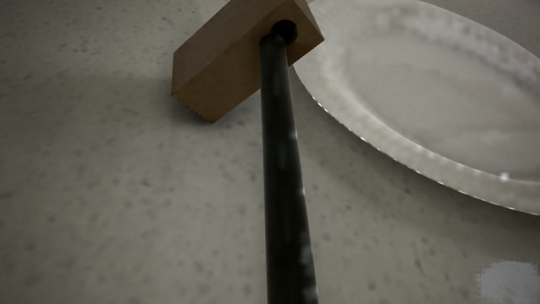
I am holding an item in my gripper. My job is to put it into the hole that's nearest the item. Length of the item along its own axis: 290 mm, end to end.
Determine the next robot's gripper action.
Tilt the item's back end 6 degrees to the right and 5 degrees further from the camera, pivoting on its leading end. Shift the item 5.8 mm to the right and 1.2 mm nearer to the camera. Then slide it straight in.
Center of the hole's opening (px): (284, 33)
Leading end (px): (272, 45)
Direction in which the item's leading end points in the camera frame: [-0.03, -0.72, 0.69]
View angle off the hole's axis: 32 degrees
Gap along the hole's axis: 2.9 mm
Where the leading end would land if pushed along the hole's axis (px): (270, 41)
